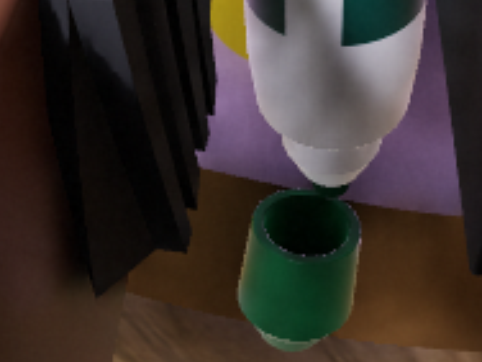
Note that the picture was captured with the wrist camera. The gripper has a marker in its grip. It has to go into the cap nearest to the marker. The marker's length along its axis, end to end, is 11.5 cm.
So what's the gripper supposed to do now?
Swing the marker's tail end 5° right and 12° away from the camera, pivoting on its leading end. Move the marker 2 mm left and 5 mm away from the camera. Then slide it straight in.
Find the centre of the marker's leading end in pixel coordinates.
(330, 195)
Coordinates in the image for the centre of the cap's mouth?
(307, 223)
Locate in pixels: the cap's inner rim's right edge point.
(350, 230)
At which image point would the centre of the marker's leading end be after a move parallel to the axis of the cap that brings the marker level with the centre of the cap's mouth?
(320, 252)
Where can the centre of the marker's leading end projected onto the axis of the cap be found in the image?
(316, 165)
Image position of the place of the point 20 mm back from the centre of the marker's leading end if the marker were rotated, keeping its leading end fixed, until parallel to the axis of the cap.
(351, 78)
